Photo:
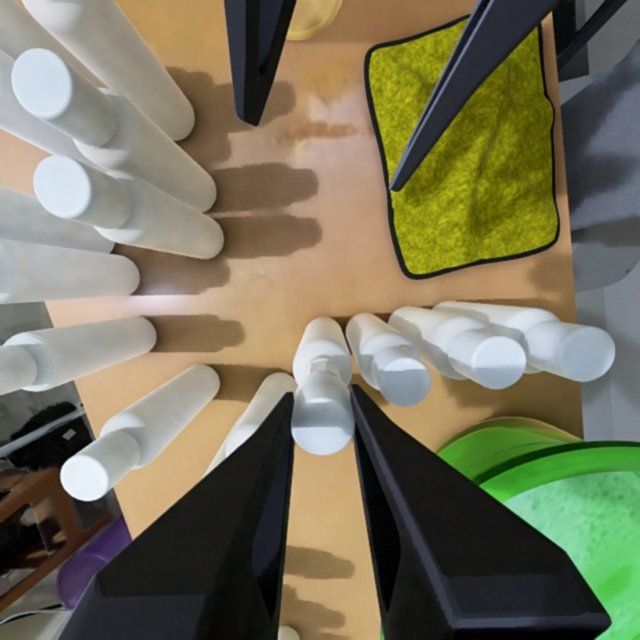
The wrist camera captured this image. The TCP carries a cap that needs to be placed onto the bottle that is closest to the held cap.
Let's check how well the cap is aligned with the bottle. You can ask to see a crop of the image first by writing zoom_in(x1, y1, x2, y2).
zoom_in(280, 340, 380, 440)
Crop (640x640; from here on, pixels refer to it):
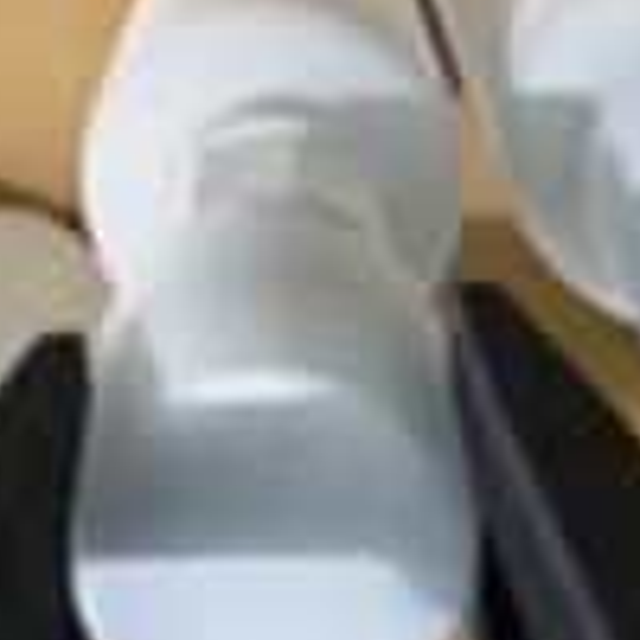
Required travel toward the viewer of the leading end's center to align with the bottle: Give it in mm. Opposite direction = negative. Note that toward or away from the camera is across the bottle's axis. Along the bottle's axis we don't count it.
+1.5
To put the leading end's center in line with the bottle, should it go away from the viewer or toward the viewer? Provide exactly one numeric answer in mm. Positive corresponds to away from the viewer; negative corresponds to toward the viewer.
-1.5
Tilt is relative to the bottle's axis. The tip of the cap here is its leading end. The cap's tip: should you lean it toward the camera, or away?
away
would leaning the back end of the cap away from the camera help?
no
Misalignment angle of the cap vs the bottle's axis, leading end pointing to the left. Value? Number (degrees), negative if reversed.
+1
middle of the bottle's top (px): x=272, y=311
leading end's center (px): x=271, y=368
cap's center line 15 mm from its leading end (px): x=273, y=490
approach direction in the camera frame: [0.02, -0.15, 0.99]
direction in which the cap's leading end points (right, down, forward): [0.00, -0.23, 0.97]
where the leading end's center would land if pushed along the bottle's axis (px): x=272, y=330
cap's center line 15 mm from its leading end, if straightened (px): x=269, y=472
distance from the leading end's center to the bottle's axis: 1.5 mm
